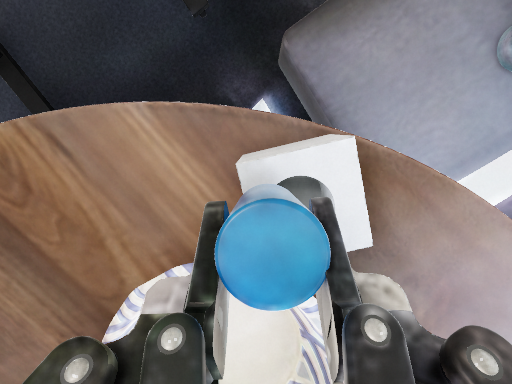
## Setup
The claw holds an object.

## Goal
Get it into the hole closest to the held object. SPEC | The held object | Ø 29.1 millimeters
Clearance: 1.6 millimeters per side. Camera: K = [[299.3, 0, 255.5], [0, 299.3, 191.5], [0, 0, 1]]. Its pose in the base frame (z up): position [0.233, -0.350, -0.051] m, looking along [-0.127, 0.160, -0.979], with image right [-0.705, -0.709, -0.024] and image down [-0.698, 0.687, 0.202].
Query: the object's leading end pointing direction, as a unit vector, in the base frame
[-0.08, 0.08, -0.99]

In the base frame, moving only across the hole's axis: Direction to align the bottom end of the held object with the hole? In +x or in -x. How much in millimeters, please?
-x, 10 mm

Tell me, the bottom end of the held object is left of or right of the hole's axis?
Left

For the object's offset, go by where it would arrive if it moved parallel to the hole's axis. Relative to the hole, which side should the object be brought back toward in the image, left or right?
Right

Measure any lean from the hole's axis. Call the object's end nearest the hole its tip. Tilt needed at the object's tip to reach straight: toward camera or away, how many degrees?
Toward, 6°

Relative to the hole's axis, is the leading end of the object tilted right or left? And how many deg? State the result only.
Left, 2°

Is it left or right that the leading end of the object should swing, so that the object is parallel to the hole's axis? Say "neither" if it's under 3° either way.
neither

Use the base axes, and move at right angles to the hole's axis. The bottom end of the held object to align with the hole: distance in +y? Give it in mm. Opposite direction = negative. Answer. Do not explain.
-11

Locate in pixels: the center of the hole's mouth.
[299, 210]

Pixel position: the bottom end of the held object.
[267, 215]

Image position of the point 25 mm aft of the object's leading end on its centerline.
[269, 227]

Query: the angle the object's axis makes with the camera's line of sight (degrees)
10°

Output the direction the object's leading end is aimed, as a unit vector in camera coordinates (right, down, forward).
[0.02, -0.09, 1.00]

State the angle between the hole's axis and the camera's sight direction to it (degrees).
17°

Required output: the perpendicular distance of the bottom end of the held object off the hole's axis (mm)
15 mm
